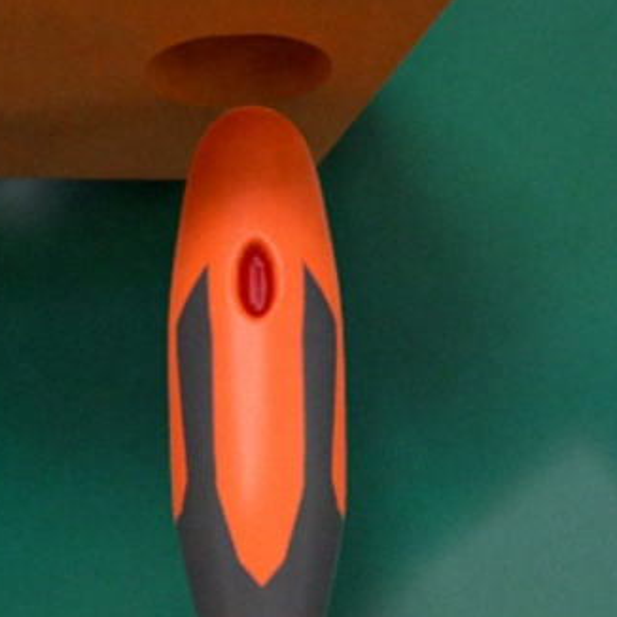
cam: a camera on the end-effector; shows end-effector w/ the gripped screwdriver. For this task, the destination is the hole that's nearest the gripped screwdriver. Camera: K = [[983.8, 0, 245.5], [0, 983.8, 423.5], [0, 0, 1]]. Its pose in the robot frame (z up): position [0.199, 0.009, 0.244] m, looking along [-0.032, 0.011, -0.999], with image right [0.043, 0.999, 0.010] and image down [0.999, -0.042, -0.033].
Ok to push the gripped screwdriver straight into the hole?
No. Tilt the gripped screwdriver's tail end 11 deg farther from the camera, pivoting on its leading end. Shift the gripped screwdriver 2 mm left and 5 mm closer to the camera. Then guide it straight in.
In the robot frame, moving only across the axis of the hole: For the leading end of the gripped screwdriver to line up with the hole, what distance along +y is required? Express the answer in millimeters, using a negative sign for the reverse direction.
-2
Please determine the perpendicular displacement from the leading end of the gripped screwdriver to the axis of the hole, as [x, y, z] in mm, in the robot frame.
[0.0, -1.9, 4.9]
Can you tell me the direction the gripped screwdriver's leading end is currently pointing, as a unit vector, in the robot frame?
[-0.98, 0.02, -0.20]
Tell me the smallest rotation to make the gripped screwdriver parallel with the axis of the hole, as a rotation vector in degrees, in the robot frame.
[0, 11, 1]
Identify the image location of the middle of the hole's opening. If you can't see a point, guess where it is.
(237, 73)
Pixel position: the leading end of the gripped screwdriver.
(251, 114)
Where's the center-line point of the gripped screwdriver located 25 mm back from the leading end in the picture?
(254, 271)
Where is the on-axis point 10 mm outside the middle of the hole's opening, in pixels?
(240, 142)
